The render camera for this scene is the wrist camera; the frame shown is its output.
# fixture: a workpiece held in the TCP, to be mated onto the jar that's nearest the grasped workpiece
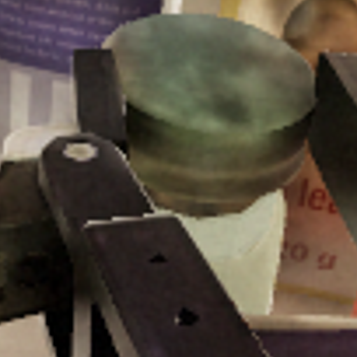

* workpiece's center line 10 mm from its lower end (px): (202, 89)
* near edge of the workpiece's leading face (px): (184, 200)
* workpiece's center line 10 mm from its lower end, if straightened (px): (201, 93)
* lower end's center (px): (195, 129)
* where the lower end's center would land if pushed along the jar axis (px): (188, 171)
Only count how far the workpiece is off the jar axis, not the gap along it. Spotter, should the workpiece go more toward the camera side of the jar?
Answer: No
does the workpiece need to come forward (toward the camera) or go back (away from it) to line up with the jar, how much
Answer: back, 5.4 mm
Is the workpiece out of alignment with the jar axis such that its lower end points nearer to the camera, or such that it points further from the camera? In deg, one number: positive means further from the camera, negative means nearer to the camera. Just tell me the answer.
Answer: -8
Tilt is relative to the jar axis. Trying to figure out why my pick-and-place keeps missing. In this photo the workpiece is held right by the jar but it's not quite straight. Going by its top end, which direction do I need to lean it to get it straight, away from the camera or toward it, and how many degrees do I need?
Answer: Toward the camera, 8°
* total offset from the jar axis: 5.4 mm
